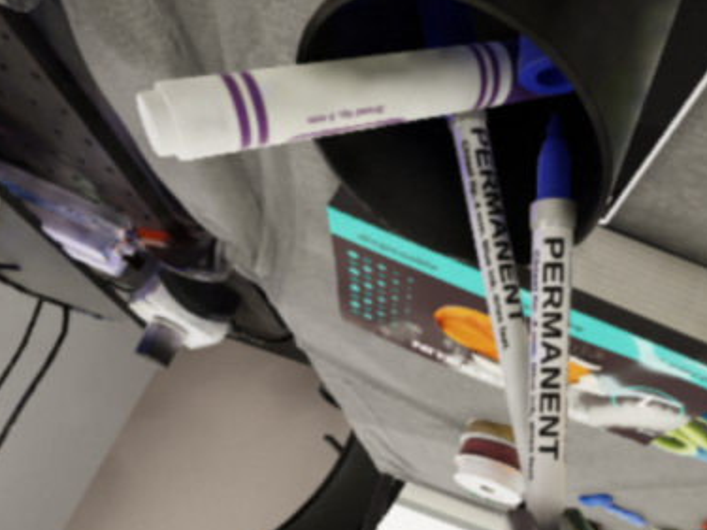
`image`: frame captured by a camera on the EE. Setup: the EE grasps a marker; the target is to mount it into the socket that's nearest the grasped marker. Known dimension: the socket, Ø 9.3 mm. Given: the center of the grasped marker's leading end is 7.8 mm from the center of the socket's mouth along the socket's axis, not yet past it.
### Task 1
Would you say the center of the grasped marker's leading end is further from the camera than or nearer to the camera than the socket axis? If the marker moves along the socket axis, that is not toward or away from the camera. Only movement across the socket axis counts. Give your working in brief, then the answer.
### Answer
Leading end at (555, 114), socket at (555, 77)
Gap along the axis ≈ 7.8 mm
Pushed straight in, it lands at (556, 83)
Its miss has a component of 6.2 px further from the camera
Scale that way ≈ 1.96 px/mm
Offset = 6.2 / 1.96 = 3.2 mm
So: Further
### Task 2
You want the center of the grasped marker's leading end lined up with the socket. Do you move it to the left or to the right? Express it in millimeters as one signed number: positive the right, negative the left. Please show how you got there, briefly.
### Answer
Leading end at (555, 114), socket at (555, 77)
Gap along the axis ≈ 7.8 mm
Pushed straight in, it lands at (556, 83)
Its miss has a component of 1.2 px to the right
Scale that way ≈ 3.94 px/mm
Offset = 1.2 / 3.94 = 0.3 mm
So: -0.3
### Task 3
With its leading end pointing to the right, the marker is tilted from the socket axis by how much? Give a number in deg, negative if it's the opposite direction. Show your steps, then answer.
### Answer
Leading end at (555, 114)
50 mm back along its center line: (550, 308)
If it were straight, that would be at (549, 309)
The difference has a component of 1.1 px to the right
At about 3.73 px/mm, that's 1.1 / 3.73 = 0.3 mm
Its tail end leans asin(0.3 / 50) = 0° that way
So: 0
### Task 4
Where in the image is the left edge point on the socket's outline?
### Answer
(536, 78)
